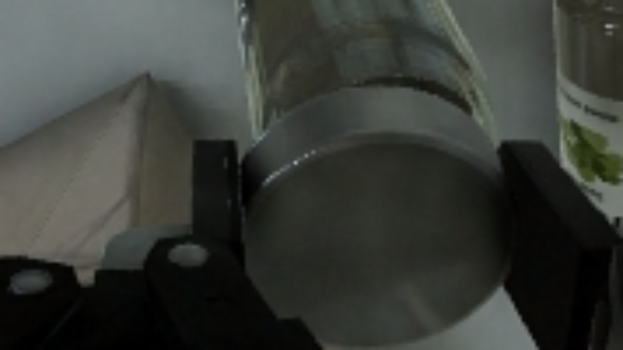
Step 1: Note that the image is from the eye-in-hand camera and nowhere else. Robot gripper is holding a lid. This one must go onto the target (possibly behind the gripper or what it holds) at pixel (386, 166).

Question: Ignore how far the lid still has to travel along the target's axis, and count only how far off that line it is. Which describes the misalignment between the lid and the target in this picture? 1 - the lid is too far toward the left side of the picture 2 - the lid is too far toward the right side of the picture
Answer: 1
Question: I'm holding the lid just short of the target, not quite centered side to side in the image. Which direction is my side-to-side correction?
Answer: Rightward.
